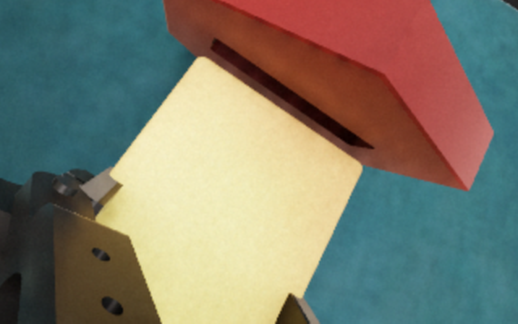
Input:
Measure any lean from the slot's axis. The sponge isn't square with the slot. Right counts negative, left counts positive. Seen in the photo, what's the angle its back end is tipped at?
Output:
-2°
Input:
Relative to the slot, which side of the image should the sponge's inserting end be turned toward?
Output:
Right
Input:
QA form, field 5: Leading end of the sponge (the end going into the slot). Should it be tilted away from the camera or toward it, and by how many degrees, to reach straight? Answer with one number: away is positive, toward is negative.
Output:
-7°
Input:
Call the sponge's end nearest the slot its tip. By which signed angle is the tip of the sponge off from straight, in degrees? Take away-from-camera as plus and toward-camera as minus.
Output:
+7°
